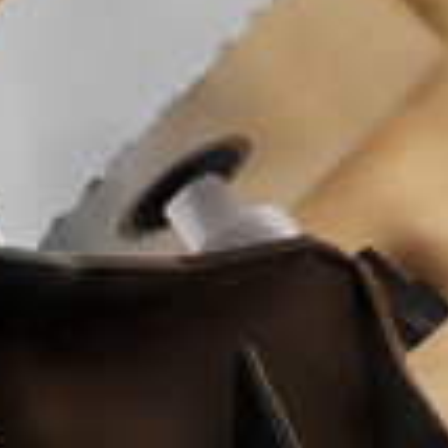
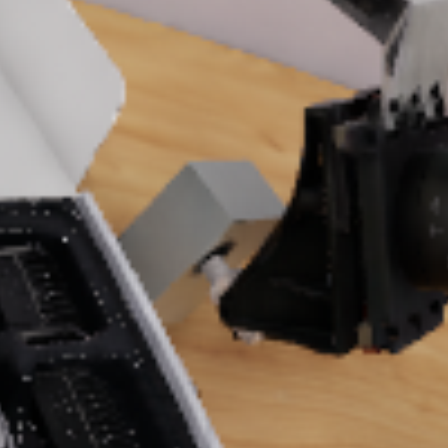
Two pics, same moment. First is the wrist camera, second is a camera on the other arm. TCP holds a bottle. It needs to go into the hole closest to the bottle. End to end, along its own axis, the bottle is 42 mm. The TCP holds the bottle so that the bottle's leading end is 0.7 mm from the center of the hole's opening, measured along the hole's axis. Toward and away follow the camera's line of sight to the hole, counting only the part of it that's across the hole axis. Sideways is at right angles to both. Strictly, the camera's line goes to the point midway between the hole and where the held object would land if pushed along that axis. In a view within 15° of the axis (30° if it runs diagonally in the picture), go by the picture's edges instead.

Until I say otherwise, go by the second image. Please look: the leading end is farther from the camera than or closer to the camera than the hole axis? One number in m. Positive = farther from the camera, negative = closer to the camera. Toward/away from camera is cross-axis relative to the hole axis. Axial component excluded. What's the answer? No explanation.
0.000
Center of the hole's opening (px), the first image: (185, 190)
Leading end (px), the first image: (192, 196)
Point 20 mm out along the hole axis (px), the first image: (255, 281)
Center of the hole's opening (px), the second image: (213, 258)
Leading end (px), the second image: (209, 262)
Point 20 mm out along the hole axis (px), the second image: (237, 292)
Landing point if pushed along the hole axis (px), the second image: (209, 261)
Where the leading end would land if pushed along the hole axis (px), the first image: (190, 193)
